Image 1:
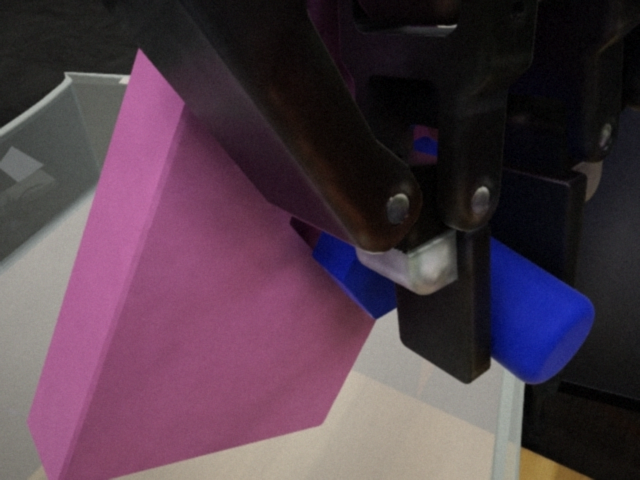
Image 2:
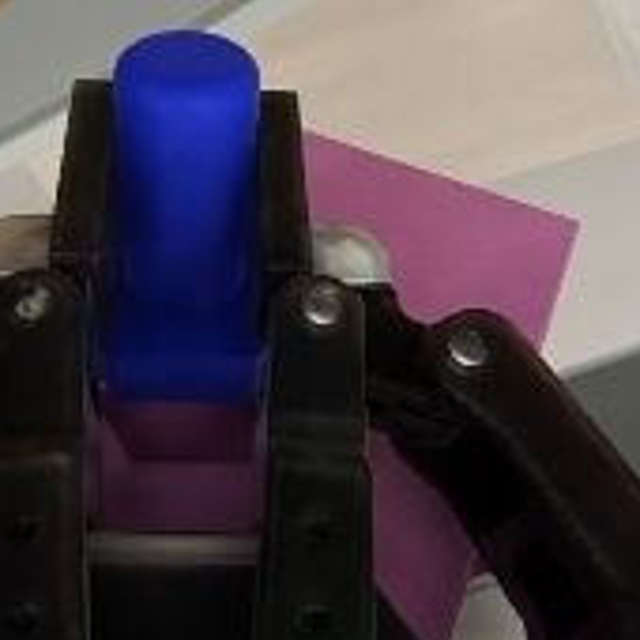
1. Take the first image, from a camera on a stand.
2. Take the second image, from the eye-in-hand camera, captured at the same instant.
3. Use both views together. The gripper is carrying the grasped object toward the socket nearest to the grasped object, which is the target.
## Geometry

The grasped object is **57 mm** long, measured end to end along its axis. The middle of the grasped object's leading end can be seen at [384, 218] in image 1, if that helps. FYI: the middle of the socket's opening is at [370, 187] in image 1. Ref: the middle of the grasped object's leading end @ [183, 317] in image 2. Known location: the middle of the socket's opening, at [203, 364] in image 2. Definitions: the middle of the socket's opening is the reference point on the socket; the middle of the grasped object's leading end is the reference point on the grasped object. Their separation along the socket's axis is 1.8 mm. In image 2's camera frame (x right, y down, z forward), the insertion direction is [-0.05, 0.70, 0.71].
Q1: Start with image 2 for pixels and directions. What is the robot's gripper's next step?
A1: Shift the grasped object 4 mm right and 11 mm closer to the camera. Then guide it straight in.
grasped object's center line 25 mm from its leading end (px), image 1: [452, 267]
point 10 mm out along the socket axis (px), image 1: [396, 205]
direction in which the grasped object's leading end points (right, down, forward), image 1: [-0.60, -0.50, 0.62]
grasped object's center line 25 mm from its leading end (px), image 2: [185, 222]
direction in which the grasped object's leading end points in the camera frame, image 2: [-0.05, 0.71, 0.71]
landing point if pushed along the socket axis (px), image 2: [183, 324]
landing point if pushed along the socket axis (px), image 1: [379, 215]
